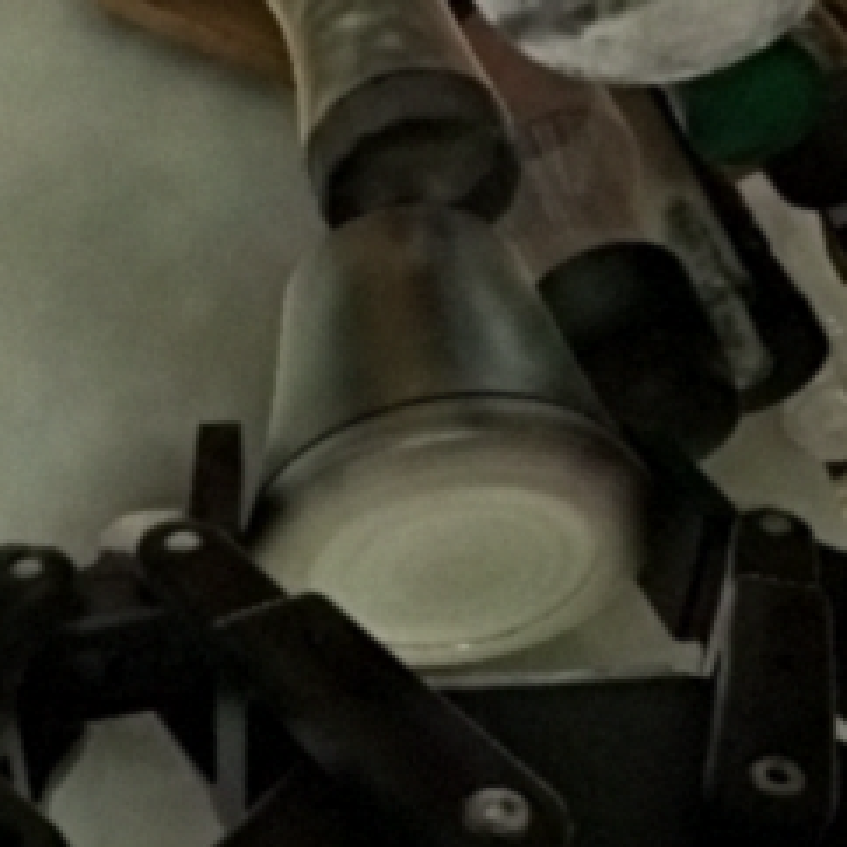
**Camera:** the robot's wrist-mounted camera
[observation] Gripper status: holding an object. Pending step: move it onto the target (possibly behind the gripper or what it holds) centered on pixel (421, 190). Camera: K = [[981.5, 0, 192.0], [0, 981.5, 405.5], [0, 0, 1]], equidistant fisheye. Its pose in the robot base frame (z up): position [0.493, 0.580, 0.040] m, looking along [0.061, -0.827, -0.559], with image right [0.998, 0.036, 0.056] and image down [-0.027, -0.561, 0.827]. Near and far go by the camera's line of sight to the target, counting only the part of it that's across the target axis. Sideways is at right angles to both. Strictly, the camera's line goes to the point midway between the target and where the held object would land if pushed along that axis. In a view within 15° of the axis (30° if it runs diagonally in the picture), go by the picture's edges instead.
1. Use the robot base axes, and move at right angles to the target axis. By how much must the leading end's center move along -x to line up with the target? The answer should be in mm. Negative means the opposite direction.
-8.2
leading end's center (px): [407, 304]
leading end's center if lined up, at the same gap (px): [452, 294]

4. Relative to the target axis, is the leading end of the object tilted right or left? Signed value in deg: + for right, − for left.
1

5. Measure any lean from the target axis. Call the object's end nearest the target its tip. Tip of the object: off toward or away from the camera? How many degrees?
Away, 10°

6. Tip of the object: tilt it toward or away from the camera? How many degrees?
Toward, 10°

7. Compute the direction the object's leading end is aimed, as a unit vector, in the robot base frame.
[0.09, -0.14, -0.99]
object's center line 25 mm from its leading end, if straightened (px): [433, 413]

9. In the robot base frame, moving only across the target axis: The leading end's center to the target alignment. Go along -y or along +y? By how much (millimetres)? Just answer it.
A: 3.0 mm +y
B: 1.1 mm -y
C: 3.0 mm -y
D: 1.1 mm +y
A

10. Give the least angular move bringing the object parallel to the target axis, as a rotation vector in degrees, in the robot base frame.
[8, 5, 0]
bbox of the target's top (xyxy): [320, 111, 519, 260]
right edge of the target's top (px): [521, 164]

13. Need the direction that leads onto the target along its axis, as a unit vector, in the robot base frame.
[0.00, 0.00, -1.00]
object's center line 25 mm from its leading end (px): [426, 400]
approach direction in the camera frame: [-0.06, -0.83, 0.56]
